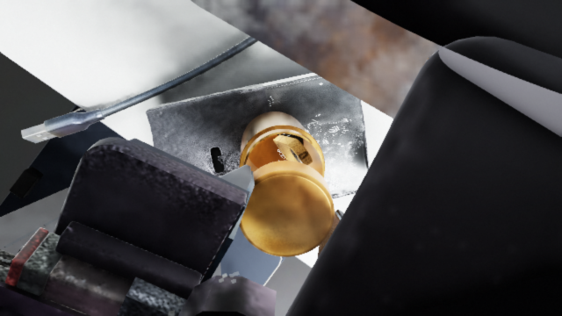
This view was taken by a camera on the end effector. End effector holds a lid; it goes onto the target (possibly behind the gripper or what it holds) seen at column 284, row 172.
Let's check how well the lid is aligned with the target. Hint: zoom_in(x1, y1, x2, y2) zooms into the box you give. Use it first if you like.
zoom_in(160, 110, 360, 310)
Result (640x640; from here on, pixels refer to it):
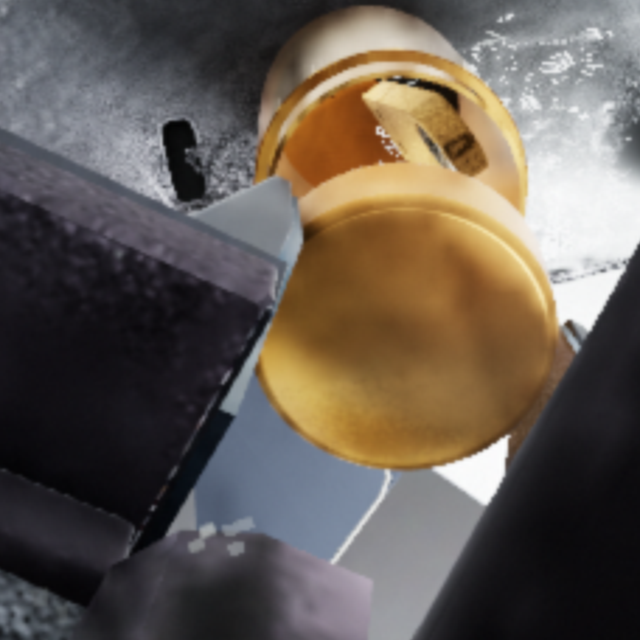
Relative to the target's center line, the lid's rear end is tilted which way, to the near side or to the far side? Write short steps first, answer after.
If it were straight, the lid would be seen about 18° from end-on
It's seen about 27° from end-on
Its rear end leans 27 - 18 = 9° to the far side, so its leading end points to the near side
So: Far side
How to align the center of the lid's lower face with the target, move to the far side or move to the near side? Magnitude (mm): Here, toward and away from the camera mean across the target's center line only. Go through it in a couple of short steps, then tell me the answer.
Leading end at (402, 298), target at (397, 200)
Gap along the axis ≈ 5.6 mm
Pushed straight on, it lands at (398, 283)
Its miss has a component of 79.9 px to the far side
Scale that way ≈ 8.27 px/mm
Offset = 79.9 / 8.27 = 9.7 mm
So: 9.7 mm to the near side
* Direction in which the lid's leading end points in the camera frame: [0.00, -0.36, 0.93]
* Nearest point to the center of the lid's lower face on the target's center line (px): (401, 212)
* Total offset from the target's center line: 10.0 mm
